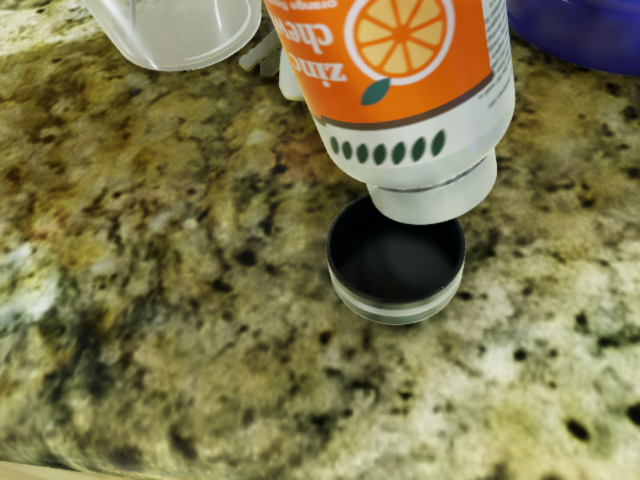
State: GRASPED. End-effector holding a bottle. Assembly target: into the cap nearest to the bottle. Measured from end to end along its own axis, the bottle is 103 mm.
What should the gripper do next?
Tilt the bottle's upper end 13° right and 7° to the near side, pivoting on its bottom. Shift the bottle 10.1 mm left and 18.5 mm to the near side. Then push it straight in.
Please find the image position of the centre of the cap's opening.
(394, 242)
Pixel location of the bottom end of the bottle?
(431, 177)
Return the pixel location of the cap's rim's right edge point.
(461, 243)
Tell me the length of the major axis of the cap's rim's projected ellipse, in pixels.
132
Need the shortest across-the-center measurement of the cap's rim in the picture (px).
108
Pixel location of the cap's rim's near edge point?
(392, 299)
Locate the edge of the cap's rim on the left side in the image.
(329, 240)
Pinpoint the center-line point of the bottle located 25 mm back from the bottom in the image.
(413, 108)
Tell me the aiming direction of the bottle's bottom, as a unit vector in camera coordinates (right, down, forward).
[0.32, 0.64, 0.69]
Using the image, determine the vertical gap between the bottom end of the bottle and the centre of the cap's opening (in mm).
6.7
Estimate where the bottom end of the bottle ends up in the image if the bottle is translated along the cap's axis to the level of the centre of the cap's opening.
(430, 192)
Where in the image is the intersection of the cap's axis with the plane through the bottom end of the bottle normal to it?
(394, 228)
